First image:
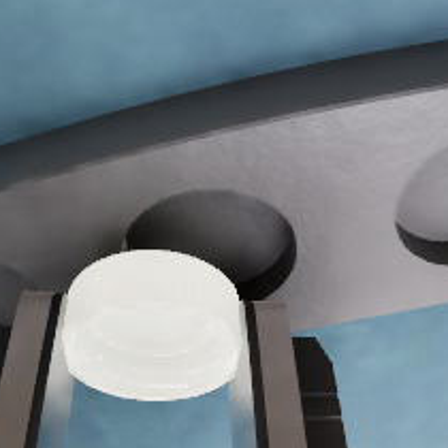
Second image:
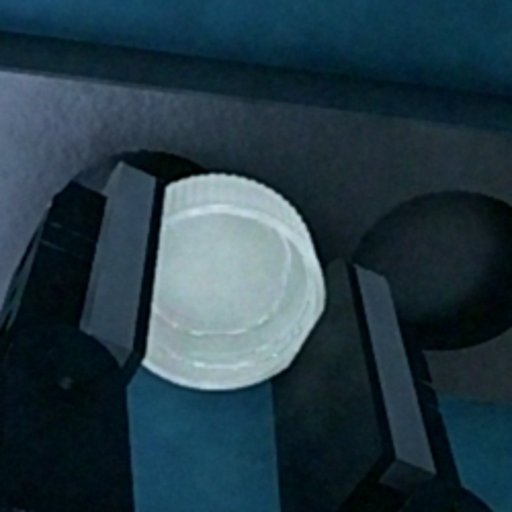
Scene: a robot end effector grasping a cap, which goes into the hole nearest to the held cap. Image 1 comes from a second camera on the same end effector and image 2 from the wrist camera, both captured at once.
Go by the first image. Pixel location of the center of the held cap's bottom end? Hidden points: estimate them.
[153, 303]
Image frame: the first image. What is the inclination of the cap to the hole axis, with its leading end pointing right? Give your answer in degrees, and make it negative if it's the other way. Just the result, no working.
0.6
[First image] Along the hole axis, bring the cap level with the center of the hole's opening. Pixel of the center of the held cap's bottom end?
[154, 275]
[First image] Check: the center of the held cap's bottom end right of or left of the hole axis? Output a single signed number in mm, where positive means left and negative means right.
9.6
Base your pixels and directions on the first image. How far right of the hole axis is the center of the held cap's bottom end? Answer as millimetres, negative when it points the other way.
-9.6
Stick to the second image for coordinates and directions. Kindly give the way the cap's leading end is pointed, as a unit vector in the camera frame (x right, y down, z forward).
[0.01, -0.33, 0.94]
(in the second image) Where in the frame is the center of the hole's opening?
[147, 235]
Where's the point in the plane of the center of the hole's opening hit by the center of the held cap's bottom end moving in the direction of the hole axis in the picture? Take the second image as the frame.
[214, 235]
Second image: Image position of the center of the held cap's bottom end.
[214, 259]
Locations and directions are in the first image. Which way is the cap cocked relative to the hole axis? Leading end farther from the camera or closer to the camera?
Closer
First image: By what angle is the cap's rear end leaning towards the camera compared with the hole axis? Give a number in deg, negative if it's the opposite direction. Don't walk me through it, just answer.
-4.4
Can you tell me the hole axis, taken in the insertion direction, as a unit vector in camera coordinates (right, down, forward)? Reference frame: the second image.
[0.05, -0.39, 0.92]
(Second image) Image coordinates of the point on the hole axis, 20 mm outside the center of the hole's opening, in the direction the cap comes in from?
[136, 318]
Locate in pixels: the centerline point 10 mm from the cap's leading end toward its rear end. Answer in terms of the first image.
[151, 353]
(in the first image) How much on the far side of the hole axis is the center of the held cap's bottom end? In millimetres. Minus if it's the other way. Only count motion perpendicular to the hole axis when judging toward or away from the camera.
4.5
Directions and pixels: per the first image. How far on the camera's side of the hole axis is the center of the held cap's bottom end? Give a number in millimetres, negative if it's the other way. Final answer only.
-4.5
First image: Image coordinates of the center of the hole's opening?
[209, 257]
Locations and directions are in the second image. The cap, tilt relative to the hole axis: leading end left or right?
Left
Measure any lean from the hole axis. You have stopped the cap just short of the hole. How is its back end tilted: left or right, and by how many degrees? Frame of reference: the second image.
Right, 2.1°
